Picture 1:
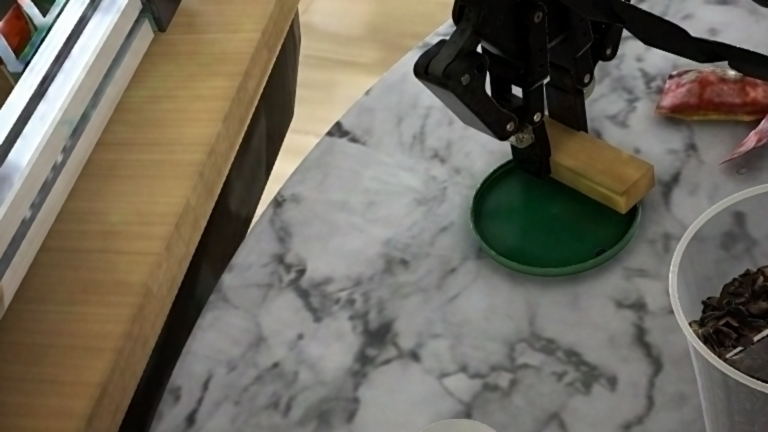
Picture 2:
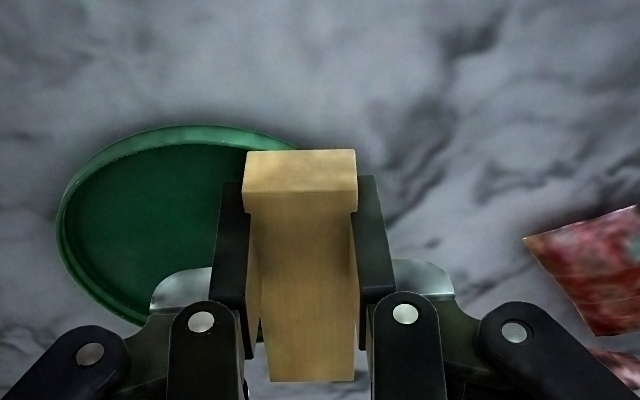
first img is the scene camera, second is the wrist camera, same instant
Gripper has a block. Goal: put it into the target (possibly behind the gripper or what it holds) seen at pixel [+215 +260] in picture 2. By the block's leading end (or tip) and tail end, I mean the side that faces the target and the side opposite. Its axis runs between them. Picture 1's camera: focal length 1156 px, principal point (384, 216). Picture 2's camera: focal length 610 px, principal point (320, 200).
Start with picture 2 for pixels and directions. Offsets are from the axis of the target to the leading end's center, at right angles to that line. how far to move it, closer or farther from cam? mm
farther, 6 mm
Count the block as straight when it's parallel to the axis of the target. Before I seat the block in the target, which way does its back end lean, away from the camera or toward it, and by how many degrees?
Toward the camera, by 2 degrees.
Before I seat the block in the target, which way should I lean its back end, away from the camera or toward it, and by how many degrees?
Away from the camera, by 2 degrees.
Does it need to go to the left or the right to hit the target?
left
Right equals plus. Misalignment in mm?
25 mm
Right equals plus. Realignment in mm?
-25 mm
